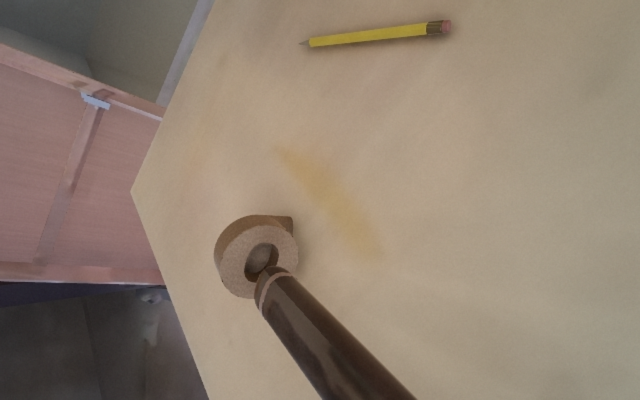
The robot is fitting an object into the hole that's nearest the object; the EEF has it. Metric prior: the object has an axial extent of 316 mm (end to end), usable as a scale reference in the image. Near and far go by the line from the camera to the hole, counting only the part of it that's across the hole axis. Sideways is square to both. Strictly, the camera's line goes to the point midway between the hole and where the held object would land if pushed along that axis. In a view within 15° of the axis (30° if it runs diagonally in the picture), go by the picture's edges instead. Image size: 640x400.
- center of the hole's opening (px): (261, 263)
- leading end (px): (269, 284)
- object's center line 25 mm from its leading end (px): (285, 303)
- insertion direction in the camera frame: [-0.48, -0.28, 0.83]
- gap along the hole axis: 26 mm
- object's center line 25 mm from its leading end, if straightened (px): (283, 305)
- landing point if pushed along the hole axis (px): (257, 267)
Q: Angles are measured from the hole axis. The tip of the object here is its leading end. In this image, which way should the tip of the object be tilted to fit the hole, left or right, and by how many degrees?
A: Right, 4 degrees
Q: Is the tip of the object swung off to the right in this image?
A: No.
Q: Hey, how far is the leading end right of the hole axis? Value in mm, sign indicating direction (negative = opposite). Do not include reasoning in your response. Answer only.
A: -4
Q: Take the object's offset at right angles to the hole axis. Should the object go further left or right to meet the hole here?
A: right
